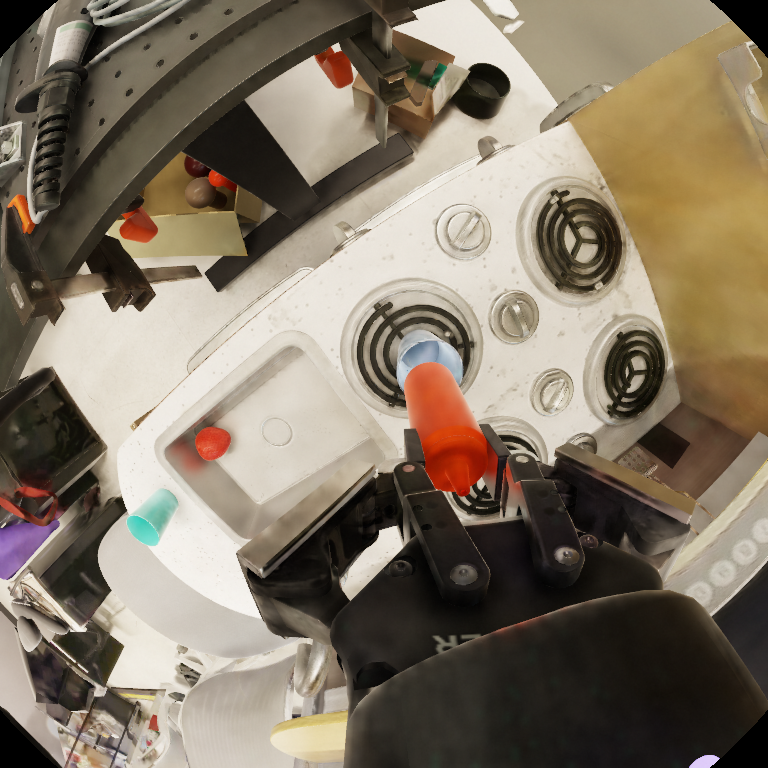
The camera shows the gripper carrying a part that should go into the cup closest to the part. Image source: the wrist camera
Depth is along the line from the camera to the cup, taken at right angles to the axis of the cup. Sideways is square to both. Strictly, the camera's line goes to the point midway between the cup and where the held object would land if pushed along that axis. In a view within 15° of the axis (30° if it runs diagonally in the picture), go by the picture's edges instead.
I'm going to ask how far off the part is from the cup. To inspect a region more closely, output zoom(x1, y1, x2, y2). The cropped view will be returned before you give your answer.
zoom(320, 270, 540, 490)
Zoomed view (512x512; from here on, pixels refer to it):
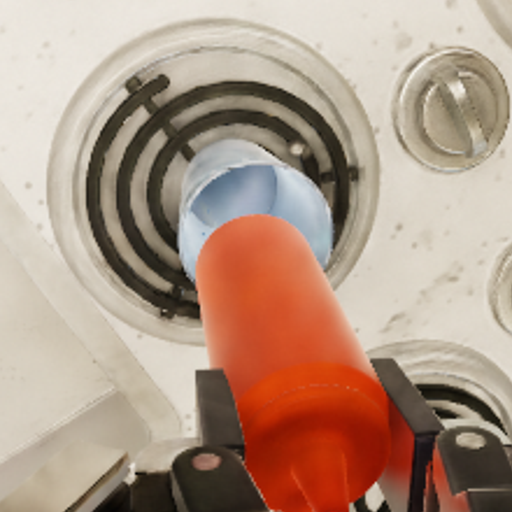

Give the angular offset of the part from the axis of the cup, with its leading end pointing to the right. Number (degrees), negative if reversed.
4

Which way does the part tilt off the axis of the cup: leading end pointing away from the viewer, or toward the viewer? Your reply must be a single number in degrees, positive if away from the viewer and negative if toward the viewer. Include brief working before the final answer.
If it were straight, the part would be seen about 21° from end-on
It's seen about 25° from end-on
Its tail end leans 25 - 21 = 4° away from the viewer, so its leading end points toward the viewer
So: -4

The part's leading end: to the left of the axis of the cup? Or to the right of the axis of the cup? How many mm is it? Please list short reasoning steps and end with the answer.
Leading end at [254, 268], cup at [256, 238]
Gap along the axis ≈ 21.5 mm
Pushed straight in, it lands at [242, 246]
Its miss has a component of 16.0 px to the left
Scale that way ≈ 3.28 px/mm
Offset = 16.0 / 3.28 = 4.9 mm
So: left, 4.9 mm
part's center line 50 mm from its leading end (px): [283, 357]
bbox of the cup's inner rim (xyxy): [181, 164, 330, 308]
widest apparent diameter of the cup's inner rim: 149 px
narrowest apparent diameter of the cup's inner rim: 142 px
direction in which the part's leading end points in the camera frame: [-0.02, -0.40, 0.92]
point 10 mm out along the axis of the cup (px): [262, 248]
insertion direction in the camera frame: [-0.04, -0.31, 0.95]
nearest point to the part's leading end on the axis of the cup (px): [269, 260]
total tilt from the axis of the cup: 6°
